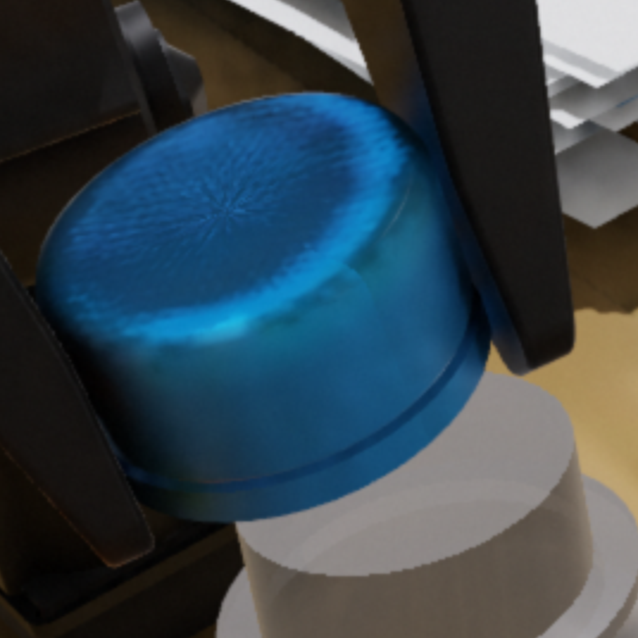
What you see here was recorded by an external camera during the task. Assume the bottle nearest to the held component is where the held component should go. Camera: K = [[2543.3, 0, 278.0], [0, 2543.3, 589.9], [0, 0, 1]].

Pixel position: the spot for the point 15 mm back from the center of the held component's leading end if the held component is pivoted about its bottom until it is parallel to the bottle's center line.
(239,209)

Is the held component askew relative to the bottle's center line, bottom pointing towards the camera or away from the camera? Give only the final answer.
away

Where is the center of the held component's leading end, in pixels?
(290,377)

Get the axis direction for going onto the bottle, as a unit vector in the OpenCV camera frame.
[0.26, 0.78, 0.57]

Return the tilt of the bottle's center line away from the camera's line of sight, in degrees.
57 degrees

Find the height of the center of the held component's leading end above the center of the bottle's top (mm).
4.1 mm

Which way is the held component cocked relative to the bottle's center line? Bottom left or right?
right

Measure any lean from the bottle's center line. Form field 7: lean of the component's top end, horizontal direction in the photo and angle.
Left, 4°

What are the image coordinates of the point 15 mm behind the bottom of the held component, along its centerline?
(227,224)

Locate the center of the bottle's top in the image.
(401,467)

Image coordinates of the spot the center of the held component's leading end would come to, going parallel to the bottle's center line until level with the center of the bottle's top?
(304,421)

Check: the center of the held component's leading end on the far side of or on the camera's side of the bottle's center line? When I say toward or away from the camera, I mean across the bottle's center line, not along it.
far side

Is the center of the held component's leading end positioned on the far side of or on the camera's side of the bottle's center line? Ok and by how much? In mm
far side, 10.3 mm

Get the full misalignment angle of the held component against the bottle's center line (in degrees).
8 degrees
